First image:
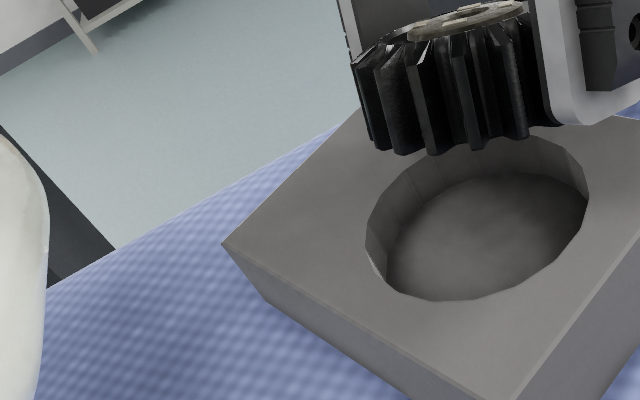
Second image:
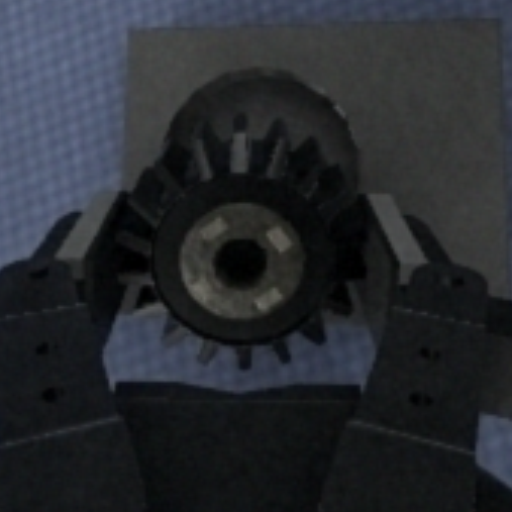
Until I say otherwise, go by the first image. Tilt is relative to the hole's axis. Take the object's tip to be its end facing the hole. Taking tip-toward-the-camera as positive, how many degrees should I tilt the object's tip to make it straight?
-20 degrees
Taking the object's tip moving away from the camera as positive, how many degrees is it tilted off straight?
-20°
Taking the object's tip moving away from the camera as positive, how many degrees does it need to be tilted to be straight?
20°
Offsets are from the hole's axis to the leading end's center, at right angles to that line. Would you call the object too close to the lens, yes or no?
No
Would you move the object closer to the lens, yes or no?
Yes
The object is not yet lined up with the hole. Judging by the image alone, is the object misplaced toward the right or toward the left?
Toward the right
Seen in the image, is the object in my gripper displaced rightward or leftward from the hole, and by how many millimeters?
Rightward, 11.0 mm
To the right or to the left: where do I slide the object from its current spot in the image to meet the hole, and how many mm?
To the left, 11.0 mm
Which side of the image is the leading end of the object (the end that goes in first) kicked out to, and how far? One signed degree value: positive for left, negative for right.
9°
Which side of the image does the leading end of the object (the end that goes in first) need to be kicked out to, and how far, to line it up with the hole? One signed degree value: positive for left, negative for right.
-9°
